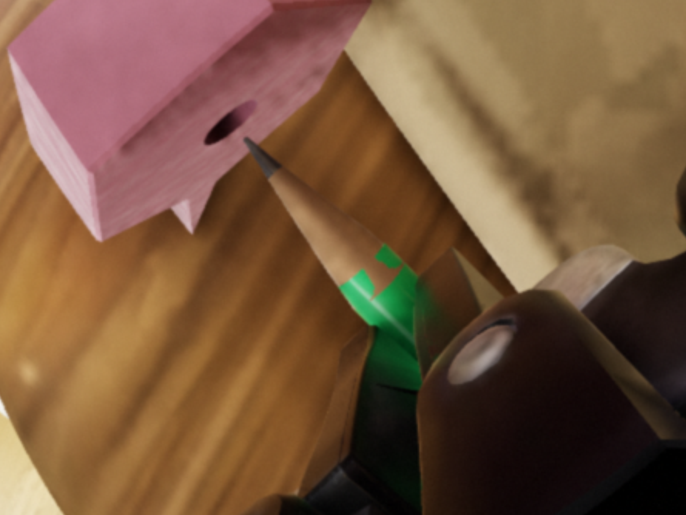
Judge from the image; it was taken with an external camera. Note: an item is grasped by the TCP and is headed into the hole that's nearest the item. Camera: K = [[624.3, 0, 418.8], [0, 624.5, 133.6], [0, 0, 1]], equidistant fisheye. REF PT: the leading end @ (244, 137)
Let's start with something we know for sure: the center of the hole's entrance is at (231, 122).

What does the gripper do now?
Tilt the item's tail end 2 degrees left and 4 degrees closer to the camera, pivoting on its leading end. Shift the item 1.9 mm closer to the camera. Then push it straight in.
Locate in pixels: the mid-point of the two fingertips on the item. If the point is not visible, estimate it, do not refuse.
(447, 351)
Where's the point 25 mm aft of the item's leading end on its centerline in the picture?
(380, 284)
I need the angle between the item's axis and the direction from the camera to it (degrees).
81 degrees
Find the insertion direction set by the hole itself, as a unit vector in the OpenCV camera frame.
[-0.66, -0.75, 0.05]
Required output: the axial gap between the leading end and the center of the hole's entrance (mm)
2.1 mm
